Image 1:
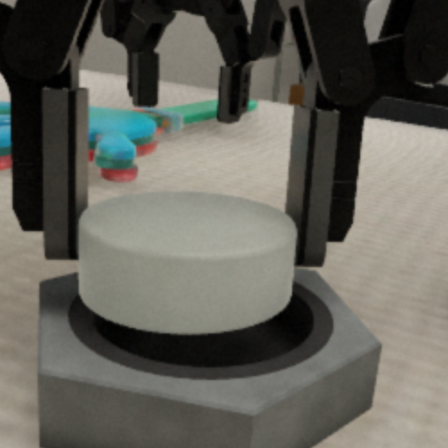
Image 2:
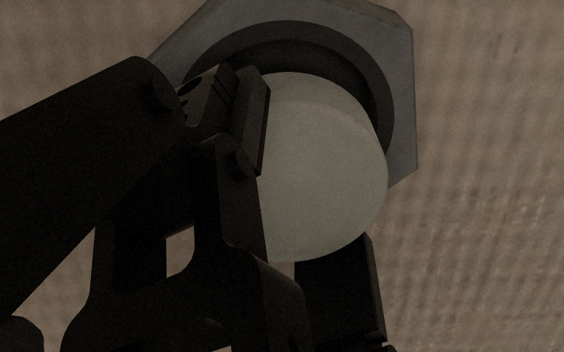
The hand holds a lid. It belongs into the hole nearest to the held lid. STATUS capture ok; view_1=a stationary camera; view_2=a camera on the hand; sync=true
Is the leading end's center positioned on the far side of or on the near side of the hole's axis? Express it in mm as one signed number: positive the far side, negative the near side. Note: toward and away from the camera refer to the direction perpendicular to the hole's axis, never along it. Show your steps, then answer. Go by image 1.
Image 1: leading end at x=188, y=288, hole at x=205, y=310
Image 2: leading end at x=286, y=154, hole at x=284, y=131
Let g be the gap along the axis, d the offset away from image 1's camera, and s the offset to the right in image 1
s ≈ -4.5 mm
In image 1 it looks 5.0 mm out along the axis: 0.9 g + 0.44 d + 0.01 s = 5.0
In image 2 it looks -0.5 mm across the axis (right is positive): -0.94 d - 0.35 s = -0.5
Solving: g = 4.5 mm, d = 2.2 mm
So: 2.2
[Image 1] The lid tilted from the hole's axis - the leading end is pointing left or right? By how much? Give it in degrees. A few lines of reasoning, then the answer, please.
Leading end at x=188, y=288
10 mm back along its center line: x=189, y=250
If it were straight, that would be at x=190, y=250
The difference has a component of 0.8 px left
At about 4.25 px/mm, that's 0.8 / 4.25 = 0.2 mm
Its tail end leans asin(0.2 / 10) = 1° that way, so its leading end points right
So: 1 deg right
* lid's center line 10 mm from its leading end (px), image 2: x=288, y=174
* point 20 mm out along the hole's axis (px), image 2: x=290, y=168
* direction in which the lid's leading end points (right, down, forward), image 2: [-0.05, -0.57, 0.82]
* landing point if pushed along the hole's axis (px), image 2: x=285, y=146
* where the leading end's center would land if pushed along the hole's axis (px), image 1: x=187, y=305
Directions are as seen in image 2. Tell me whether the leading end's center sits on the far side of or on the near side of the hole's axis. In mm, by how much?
5.0 mm to the far side
